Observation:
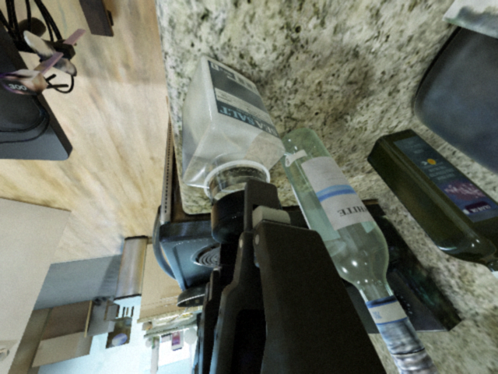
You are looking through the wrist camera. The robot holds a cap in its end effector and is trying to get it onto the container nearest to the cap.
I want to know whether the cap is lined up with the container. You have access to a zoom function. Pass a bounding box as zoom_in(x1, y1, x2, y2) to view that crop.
zoom_in(170, 120, 300, 250)
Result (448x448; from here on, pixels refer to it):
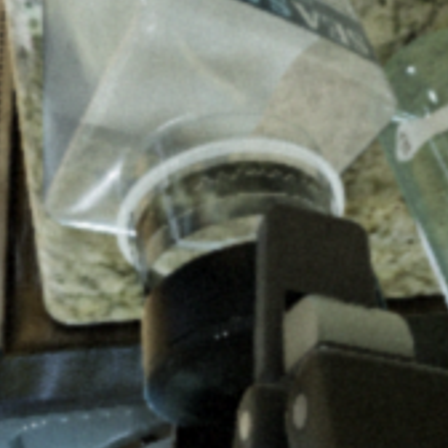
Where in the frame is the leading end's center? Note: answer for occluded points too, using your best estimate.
x=262, y=308
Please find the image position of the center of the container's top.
x=246, y=278
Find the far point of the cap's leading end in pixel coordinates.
x=273, y=359
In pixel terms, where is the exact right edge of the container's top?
x=349, y=254
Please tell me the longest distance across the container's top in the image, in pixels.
213
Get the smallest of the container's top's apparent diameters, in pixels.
115
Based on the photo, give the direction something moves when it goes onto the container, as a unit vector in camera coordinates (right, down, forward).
[-0.21, -0.79, 0.58]
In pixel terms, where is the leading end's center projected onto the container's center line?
x=250, y=298
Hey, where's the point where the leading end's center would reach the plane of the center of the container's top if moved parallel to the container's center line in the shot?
x=257, y=288
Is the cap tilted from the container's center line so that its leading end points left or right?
Right
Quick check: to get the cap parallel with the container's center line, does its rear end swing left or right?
Right
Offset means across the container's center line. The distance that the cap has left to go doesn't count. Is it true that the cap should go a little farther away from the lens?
No
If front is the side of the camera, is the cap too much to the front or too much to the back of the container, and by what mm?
Too much to the back, 6 mm.
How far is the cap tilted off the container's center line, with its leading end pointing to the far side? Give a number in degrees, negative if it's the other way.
+1
